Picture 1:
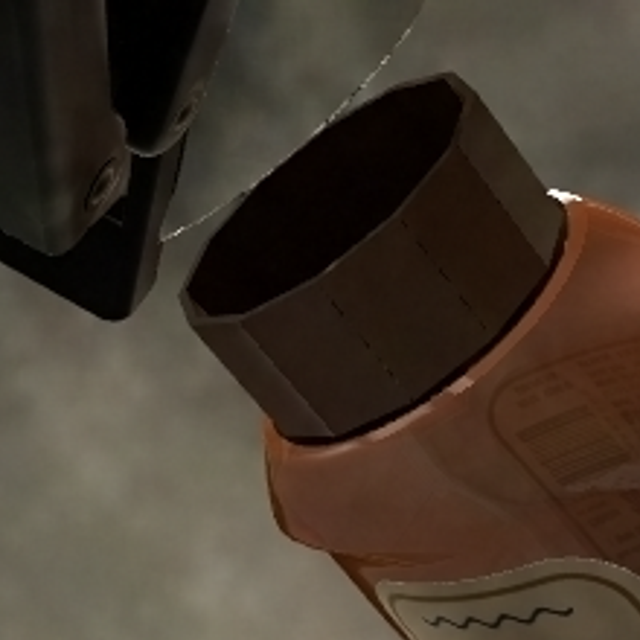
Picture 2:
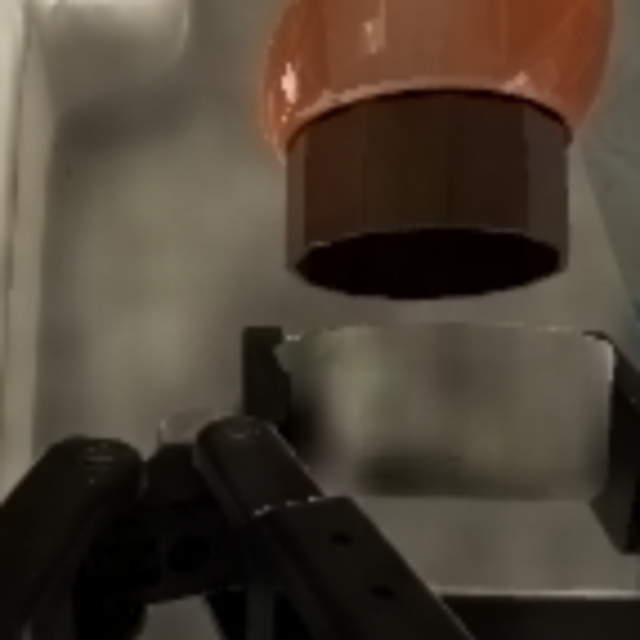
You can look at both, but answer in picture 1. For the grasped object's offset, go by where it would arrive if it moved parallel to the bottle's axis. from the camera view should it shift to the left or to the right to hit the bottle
to the left
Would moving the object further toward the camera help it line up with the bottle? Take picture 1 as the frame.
No
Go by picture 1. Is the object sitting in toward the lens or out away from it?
in
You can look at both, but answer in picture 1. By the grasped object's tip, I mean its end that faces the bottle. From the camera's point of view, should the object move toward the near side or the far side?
Toward the far side.
